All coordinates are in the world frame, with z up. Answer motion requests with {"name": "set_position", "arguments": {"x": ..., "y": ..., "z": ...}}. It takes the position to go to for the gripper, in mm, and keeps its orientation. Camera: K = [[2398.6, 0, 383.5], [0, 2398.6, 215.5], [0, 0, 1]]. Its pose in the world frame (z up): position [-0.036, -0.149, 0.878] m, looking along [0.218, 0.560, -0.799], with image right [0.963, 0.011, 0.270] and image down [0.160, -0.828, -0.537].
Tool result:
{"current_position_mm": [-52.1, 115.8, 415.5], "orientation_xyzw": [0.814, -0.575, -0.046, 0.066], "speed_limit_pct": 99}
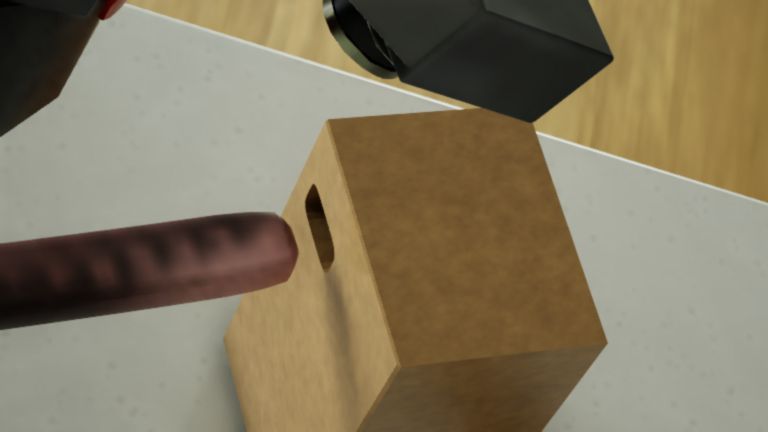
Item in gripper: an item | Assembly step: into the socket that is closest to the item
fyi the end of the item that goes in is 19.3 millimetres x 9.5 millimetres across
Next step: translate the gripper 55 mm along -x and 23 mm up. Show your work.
Now at [-52.1, 115.8, 415.5]
Move by [-55.0, 0.0, 23.0]
x: -52.1 - 55.0 = -107.1
y: 115.8 + 0.0 = 115.8
z: 415.5 + 23.0 = 438.5
So: {"name": "set_position", "arguments": {"x": -107.1, "y": 115.8, "z": 438.5}}
